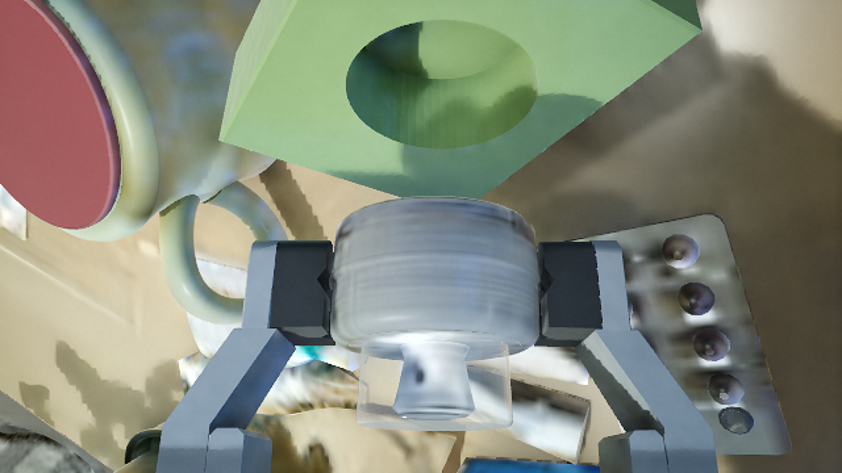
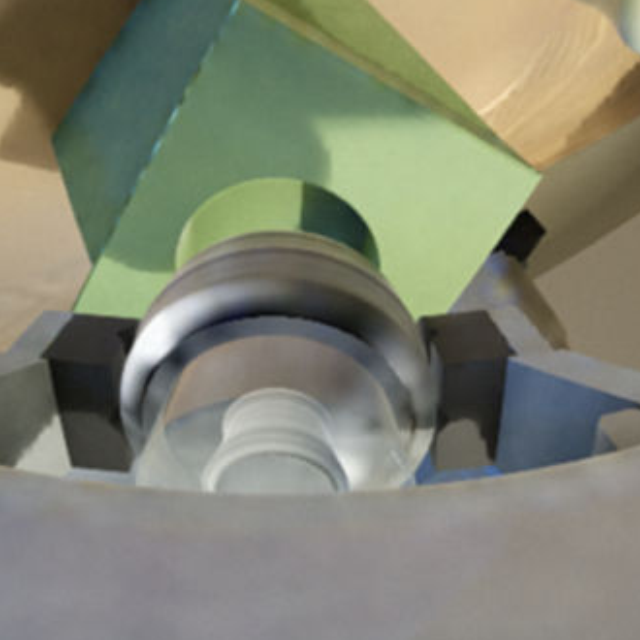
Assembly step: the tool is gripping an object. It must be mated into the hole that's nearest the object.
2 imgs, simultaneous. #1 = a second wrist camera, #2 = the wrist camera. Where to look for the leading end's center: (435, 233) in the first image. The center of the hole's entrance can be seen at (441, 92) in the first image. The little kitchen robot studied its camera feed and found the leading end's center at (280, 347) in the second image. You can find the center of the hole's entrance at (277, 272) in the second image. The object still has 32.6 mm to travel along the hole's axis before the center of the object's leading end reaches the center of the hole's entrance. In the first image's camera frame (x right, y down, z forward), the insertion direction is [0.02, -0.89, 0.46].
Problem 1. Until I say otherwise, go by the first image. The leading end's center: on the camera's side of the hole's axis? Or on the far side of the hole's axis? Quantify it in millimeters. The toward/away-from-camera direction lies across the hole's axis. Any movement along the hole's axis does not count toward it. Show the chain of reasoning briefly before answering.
The first image: leading end at (435, 233), hole at (441, 92)
The second image: leading end at (280, 347), hole at (277, 272)
Let g be the gap along the axis, d the offset away from the first image's camera, and s the offset to the right in the first image
s ≈ -1.3 mm
In the first image it looks 27.8 mm out along the axis: 0.76 g + 0.65 d = 27.8
In the second image it looks 11.8 mm out along the axis: 0.49 g - 0.87 d + 0.07 s = 11.8
Solving: g = 32.6 mm, d = 4.7 mm
Answer: far side, 4.7 mm

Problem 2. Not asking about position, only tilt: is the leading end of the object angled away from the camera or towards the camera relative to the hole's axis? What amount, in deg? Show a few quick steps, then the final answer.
If it were straight, the object would be seen about 62° from end-on
It's seen about 69° from end-on
Its tail end leans 69 - 62 = 7° away from the camera, so its leading end points towards the camera
Answer: towards, 7°

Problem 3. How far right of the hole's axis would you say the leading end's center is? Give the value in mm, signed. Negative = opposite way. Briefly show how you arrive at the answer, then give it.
Leading end at (435, 233), hole at (441, 92)
Gap along the axis ≈ 32.6 mm
Pushed straight in, it lands at (435, 106)
Its miss has a component of 5.8 px left
Scale that way ≈ 4.51 px/mm
Offset = 5.8 / 4.51 = 1.3 mm
Answer: -1.3
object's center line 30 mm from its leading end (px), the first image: (434, 385)
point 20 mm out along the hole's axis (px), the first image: (441, 169)
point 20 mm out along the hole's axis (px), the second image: (275, 326)
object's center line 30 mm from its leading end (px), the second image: (276, 469)
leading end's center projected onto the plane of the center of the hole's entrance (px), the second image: (283, 253)
